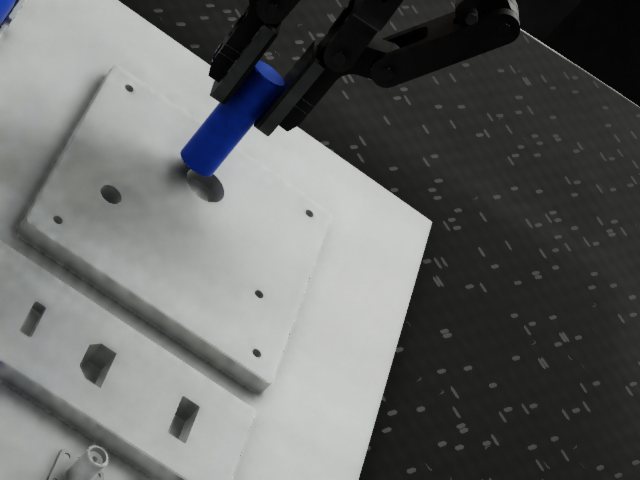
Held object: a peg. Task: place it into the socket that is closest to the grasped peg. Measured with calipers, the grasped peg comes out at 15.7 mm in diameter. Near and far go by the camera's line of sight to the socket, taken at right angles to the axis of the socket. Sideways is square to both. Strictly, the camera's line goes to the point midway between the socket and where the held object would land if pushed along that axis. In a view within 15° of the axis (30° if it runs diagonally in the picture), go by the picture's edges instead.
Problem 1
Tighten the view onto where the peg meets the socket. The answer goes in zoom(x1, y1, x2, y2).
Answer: zoom(90, 50, 270, 230)
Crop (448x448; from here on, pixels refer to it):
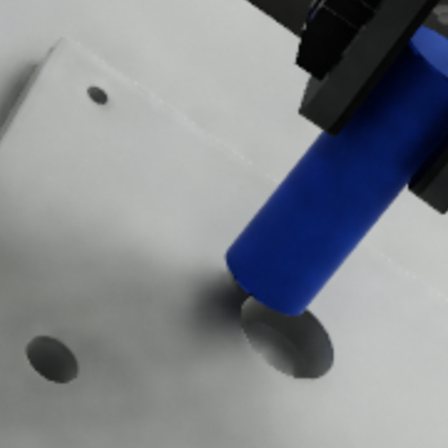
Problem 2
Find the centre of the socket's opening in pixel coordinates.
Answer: (287, 335)
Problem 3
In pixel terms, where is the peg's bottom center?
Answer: (263, 283)
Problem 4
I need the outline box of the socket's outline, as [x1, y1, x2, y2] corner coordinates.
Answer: [242, 292, 333, 377]
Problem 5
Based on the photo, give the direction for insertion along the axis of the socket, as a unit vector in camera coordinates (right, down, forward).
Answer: [-0.55, 0.58, 0.60]
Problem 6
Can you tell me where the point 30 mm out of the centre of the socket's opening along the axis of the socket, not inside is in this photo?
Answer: (386, 221)
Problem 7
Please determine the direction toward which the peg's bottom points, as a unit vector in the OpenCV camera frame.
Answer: [-0.61, 0.71, 0.37]
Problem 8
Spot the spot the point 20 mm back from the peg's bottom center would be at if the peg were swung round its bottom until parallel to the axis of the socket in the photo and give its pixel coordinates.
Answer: (328, 206)
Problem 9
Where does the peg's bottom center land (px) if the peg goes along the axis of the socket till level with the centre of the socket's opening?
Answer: (245, 303)
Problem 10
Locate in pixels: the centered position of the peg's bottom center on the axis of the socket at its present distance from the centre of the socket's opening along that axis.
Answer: (305, 314)
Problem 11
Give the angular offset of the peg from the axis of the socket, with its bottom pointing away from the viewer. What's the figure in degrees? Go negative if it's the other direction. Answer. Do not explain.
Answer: -15
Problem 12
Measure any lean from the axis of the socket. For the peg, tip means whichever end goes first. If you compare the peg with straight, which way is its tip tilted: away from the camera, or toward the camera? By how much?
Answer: Toward the camera, 15 degrees
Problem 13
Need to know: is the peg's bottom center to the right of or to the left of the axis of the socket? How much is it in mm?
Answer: 8.4 mm left
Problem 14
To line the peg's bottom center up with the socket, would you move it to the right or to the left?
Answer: Right
